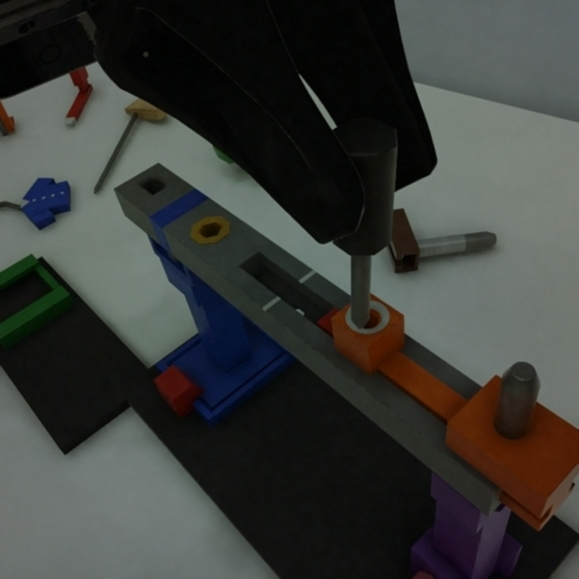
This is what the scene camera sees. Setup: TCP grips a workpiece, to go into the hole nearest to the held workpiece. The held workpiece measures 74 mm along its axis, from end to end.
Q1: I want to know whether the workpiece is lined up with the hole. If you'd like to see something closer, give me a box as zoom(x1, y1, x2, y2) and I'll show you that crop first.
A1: zoom(270, 220, 450, 400)
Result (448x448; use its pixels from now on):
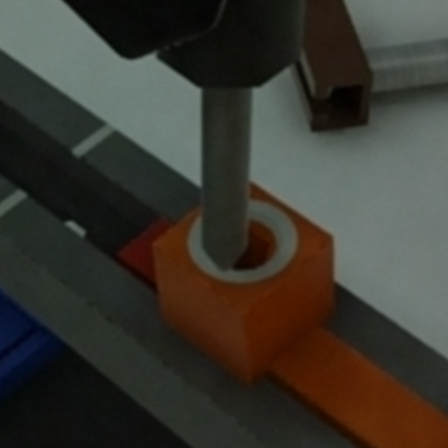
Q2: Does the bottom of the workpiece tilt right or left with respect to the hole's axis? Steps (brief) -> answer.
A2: Bottom at (223, 265)
30 mm back along its center line: (226, 106)
If it were straight, that would be at (210, 104)
The difference has a component of 16.6 px right
At about 8.58 px/mm, that's 16.6 / 8.58 = 1.9 mm
Its upper end leans asin(1.9 / 30) = 4° that way, so its bottom points left
So: Left
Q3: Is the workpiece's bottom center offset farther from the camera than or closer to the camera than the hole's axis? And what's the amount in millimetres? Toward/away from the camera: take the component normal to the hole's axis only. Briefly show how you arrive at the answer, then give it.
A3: Bottom at (223, 265), hole at (242, 240)
Gap along the axis ≈ 6.5 mm
Pushed straight in, it lands at (226, 296)
Its miss has a component of 55.4 px closer to the camera
Scale that way ≈ 5.7 px/mm
Offset = 55.4 / 5.7 = 9.7 mm
So: 9.7 mm closer
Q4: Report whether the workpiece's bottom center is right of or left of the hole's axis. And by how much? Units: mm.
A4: 2.7 mm left
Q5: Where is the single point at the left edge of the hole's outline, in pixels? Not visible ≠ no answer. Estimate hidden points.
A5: (205, 242)
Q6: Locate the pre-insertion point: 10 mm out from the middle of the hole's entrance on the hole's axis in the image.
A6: (238, 191)
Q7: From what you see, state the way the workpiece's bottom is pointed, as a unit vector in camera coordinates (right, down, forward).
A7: [0.07, 0.67, 0.74]
